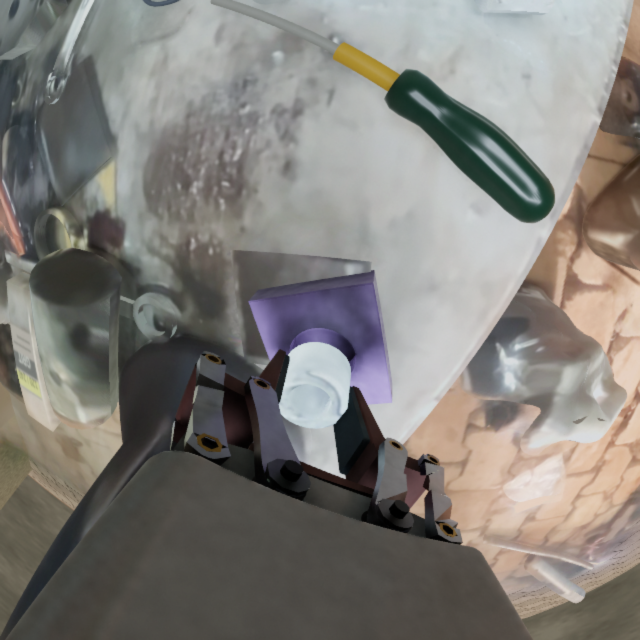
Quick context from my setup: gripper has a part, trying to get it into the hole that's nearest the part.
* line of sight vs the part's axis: 37°
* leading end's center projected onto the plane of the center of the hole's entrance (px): (321, 357)
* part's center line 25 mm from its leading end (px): (310, 399)
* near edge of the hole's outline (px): (330, 329)
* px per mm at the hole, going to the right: 1.7
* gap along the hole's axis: 12.6 mm

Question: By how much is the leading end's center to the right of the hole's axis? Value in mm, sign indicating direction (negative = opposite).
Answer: -0.2

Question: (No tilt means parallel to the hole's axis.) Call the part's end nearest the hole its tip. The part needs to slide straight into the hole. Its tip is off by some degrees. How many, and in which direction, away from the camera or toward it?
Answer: 3 degrees, away from the camera.

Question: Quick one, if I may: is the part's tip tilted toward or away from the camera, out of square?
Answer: Away
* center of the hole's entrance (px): (322, 357)
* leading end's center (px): (317, 370)
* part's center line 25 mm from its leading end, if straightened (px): (308, 400)

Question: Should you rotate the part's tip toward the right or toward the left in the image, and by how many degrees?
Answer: Toward the right, 2°

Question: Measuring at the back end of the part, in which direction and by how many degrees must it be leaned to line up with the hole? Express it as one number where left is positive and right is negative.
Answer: +2°
